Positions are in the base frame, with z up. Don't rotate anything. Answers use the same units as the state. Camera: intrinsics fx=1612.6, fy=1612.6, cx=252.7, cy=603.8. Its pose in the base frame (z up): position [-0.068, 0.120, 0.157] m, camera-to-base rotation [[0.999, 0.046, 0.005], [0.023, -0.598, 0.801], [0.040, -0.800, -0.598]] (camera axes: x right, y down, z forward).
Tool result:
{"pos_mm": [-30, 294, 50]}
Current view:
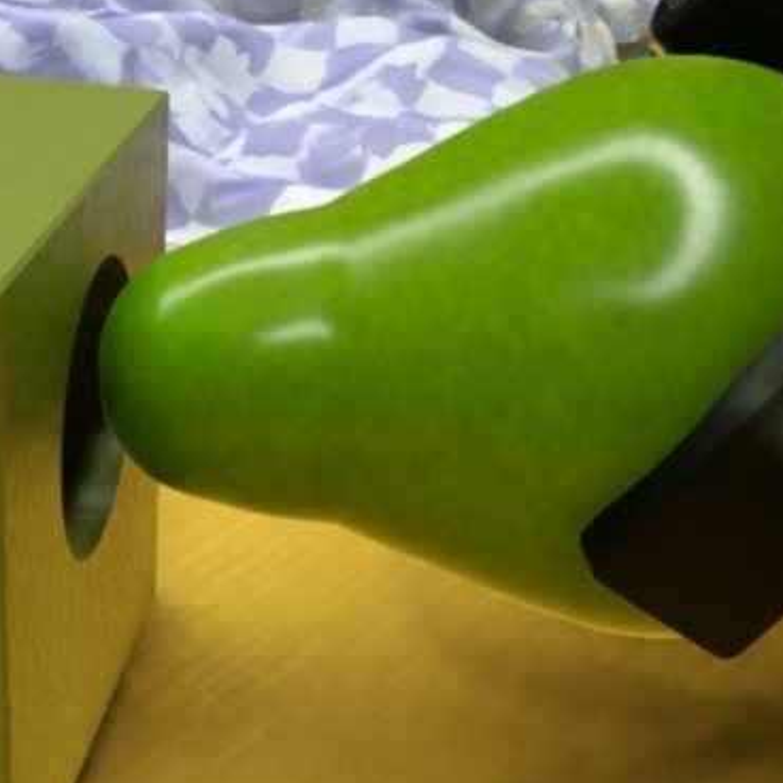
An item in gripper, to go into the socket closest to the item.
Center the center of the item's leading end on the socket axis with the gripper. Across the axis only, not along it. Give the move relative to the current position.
[1, 4, -7]
